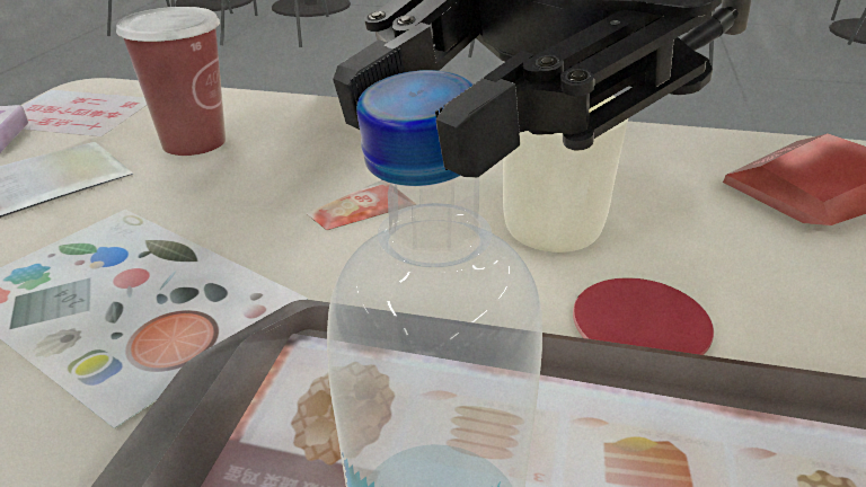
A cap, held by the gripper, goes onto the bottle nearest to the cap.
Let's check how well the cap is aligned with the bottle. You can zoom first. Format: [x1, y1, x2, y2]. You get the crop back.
[340, 40, 570, 270]
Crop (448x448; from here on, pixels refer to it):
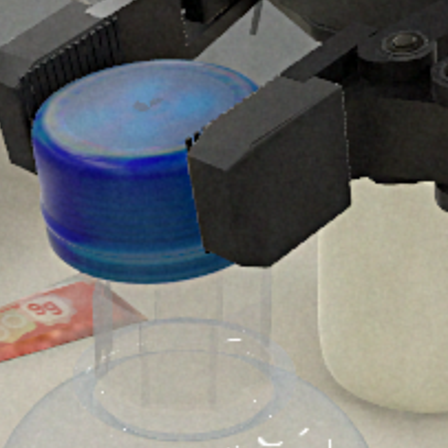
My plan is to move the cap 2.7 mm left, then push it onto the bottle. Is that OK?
No. That move goes the wrong way. Tilt the cap's rear end 5° right and 5° away from the camera, pivoting on its bottom. Shift the cap 2.7 mm right. Then guide it straight on.
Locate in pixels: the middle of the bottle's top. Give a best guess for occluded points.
(183, 282)
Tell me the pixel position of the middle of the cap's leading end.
(162, 221)
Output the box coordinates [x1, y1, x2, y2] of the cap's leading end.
[48, 164, 279, 286]
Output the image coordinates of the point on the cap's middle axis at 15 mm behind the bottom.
(151, 121)
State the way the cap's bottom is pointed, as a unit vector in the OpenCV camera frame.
[0.09, 0.78, 0.62]
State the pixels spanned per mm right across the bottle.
7.2
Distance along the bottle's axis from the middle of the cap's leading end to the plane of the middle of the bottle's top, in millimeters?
9.3 mm
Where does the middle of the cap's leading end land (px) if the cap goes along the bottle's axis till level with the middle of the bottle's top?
(163, 281)
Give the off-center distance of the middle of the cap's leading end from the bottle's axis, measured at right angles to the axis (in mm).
2.7 mm
